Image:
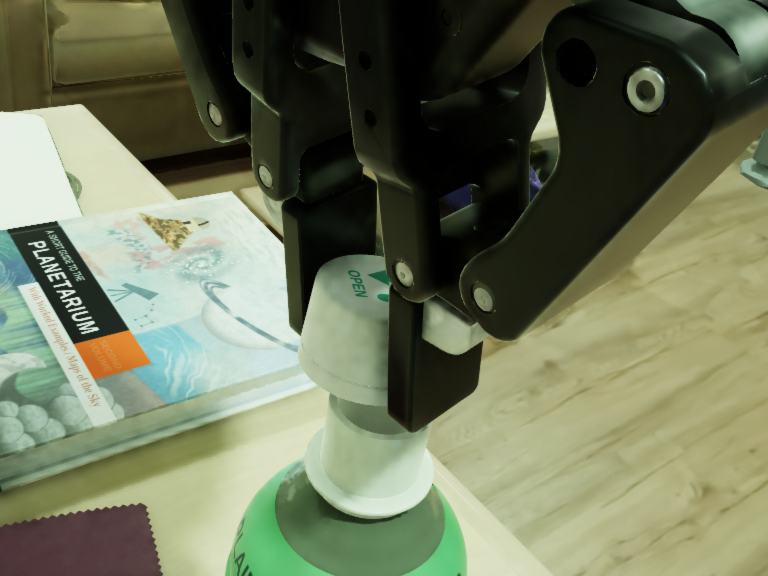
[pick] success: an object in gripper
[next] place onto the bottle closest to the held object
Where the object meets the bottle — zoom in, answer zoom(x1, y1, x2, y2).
zoom(200, 220, 500, 520)
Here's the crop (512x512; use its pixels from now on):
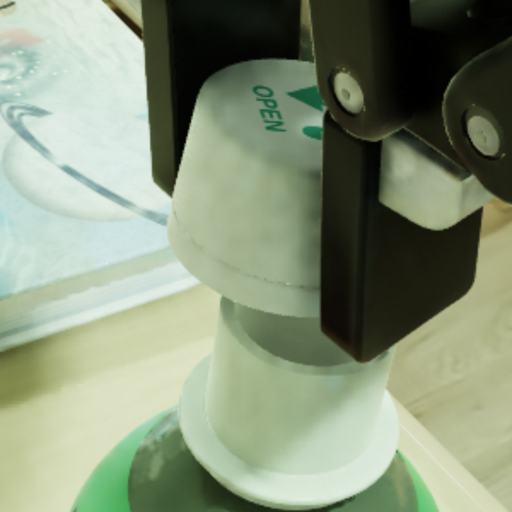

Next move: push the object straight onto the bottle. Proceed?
No. Tilt the object's top 3° to the left and 5° nearer to the camera, pivoting on its leading end. Shift the object 6 mm to the right and 1 mm further from the camera. Then slide it straight on.
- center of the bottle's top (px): (310, 310)
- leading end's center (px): (280, 245)
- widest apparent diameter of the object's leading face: 230 px
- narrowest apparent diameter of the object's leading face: 127 px
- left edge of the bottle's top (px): (220, 293)
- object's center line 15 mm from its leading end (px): (304, 150)
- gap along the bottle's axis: 11 mm
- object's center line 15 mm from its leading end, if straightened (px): (296, 155)
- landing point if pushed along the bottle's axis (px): (269, 308)
